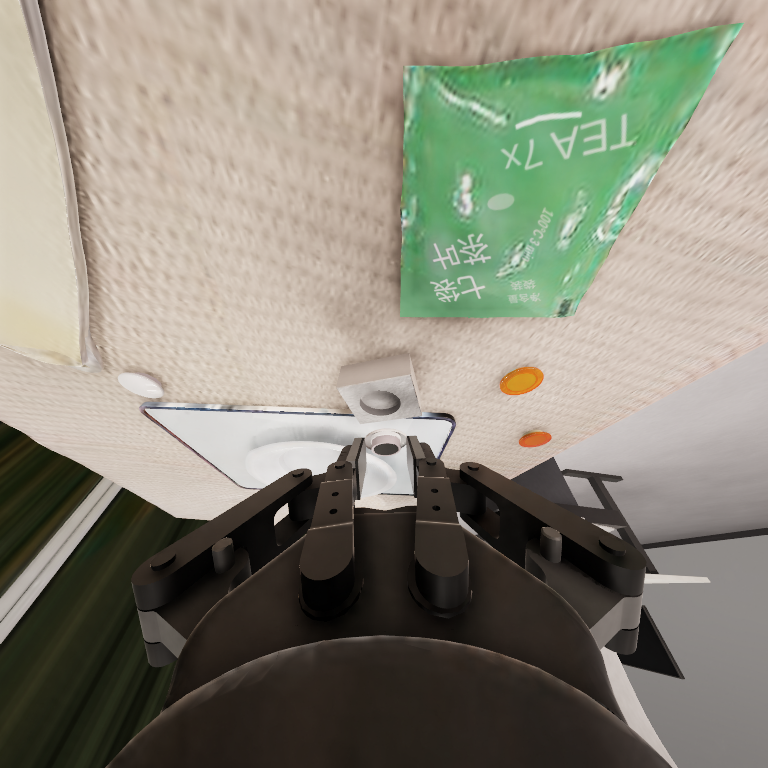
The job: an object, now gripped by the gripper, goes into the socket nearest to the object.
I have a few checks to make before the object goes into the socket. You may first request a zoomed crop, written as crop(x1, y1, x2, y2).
crop(330, 360, 440, 470)
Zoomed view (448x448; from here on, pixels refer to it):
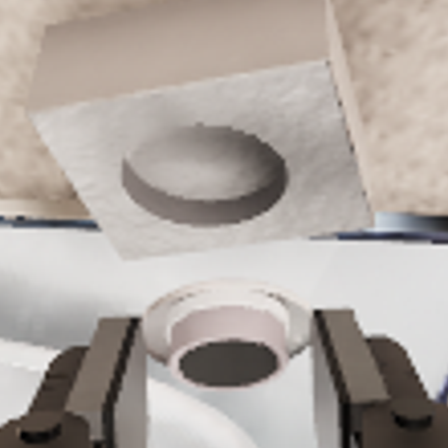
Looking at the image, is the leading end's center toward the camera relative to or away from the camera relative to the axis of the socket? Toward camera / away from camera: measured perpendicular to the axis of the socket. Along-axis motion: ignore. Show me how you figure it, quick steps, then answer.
Leading end at (225, 305), socket at (204, 179)
Gap along the axis ≈ 22.6 mm
Pushed straight in, it lands at (228, 197)
Its miss has a component of 17.5 px away from the camera
Scale that way ≈ 3.3 px/mm
Offset = 17.5 / 3.3 = 5.3 mm
Answer: Away
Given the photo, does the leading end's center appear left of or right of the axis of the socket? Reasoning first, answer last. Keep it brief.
Leading end at (225, 305), socket at (204, 179)
Gap along the axis ≈ 22.6 mm
Pushed straight in, it lands at (228, 197)
Its miss has a component of 25.2 px right
Scale that way ≈ 5.44 px/mm
Offset = 25.2 / 5.44 = 4.6 mm
Answer: Right
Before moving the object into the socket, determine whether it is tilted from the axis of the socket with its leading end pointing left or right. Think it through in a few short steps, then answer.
Leading end at (225, 305)
10 mm back along its center line: (228, 360)
If it were straight, that would be at (224, 360)
The difference has a component of 4.0 px right
At about 6.19 px/mm, that's 4.0 / 6.19 = 0.6 mm
Its rear end leans asin(0.6 / 10) = 3° that way, so its leading end points left
Answer: Left
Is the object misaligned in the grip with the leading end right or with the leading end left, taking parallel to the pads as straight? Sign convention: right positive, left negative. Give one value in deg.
-1
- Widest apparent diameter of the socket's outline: 167 px
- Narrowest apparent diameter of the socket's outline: 103 px
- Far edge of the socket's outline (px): (203, 227)
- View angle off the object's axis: 60 deg
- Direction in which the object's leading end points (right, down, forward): [-0.04, -0.73, 0.68]
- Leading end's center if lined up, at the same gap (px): (198, 288)
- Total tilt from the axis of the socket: 4 deg
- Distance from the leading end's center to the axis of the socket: 7.0 mm
